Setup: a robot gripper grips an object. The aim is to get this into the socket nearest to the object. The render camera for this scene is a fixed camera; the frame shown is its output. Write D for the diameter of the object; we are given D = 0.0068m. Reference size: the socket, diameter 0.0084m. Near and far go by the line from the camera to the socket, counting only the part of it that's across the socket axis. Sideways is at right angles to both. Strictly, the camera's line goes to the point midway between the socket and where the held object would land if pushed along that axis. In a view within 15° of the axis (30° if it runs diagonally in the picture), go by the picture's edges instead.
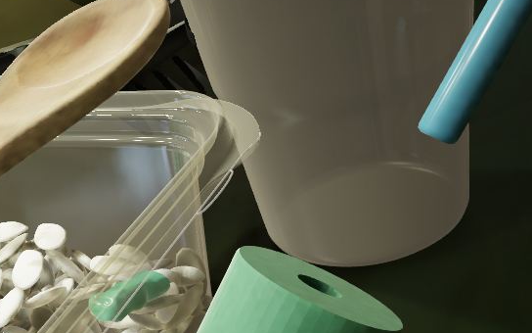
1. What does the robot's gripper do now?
Move the object 5 mm left and 3 mm towards the camera. Then slide it straight in.
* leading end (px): (434, 138)
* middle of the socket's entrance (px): (319, 285)
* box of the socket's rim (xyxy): [297, 274, 341, 297]
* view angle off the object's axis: 88°
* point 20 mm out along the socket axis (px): (373, 182)
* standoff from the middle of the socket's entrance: 30 mm
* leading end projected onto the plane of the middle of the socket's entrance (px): (349, 296)
